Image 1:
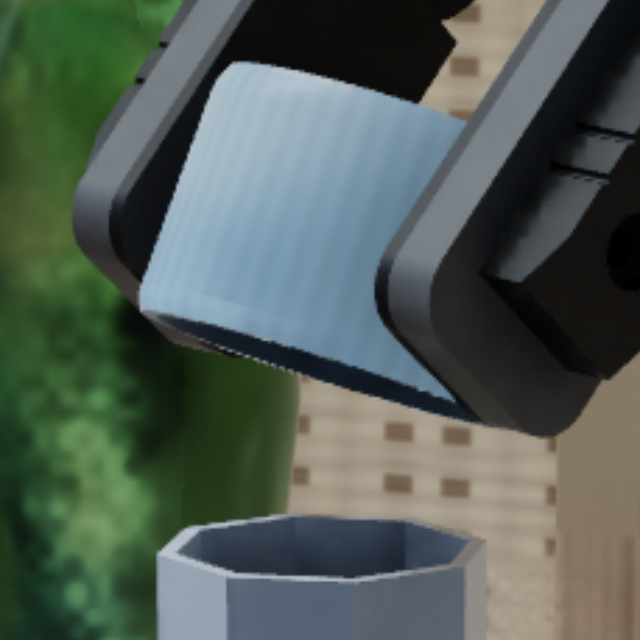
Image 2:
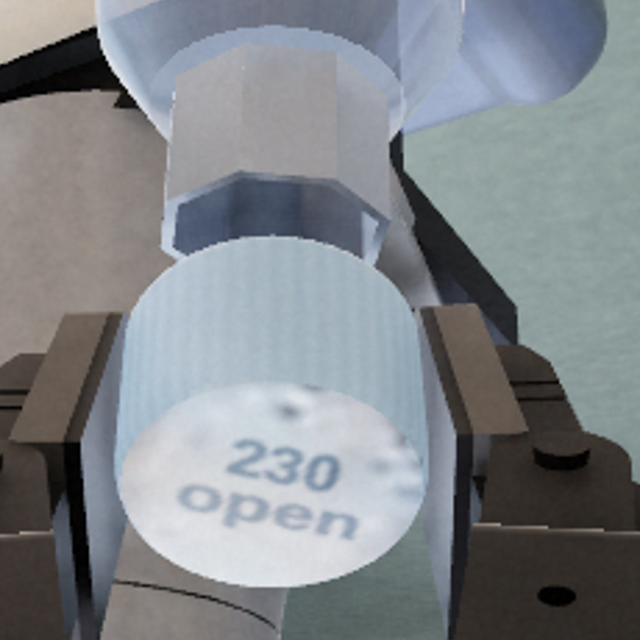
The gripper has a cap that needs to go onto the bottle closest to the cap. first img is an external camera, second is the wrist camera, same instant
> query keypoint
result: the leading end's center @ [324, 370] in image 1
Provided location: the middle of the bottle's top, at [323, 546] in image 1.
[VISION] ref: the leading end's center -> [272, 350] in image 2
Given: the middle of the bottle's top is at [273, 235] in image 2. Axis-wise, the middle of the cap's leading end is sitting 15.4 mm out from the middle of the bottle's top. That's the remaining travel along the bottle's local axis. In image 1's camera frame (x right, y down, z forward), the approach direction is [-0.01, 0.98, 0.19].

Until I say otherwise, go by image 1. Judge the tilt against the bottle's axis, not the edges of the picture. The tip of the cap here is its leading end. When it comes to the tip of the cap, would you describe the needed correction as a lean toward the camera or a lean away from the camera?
Away
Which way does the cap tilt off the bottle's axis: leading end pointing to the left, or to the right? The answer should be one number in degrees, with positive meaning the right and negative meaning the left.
-18
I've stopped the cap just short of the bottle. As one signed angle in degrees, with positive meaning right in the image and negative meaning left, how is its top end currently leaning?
18°
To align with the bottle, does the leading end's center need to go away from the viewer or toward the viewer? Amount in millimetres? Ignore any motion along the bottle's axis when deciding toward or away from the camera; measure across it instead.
0 mm
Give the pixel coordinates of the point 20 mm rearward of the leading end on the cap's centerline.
[395, 147]
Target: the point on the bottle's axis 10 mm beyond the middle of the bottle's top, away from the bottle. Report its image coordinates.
[323, 432]
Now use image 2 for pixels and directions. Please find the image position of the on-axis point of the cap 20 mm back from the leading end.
[271, 477]
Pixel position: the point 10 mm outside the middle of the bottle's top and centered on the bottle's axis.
[271, 309]
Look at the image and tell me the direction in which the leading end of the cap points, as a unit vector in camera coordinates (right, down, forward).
[0.01, -0.58, 0.81]
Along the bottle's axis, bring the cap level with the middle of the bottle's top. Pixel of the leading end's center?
[275, 235]
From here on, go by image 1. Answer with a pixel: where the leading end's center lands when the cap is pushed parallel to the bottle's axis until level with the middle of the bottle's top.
[324, 547]
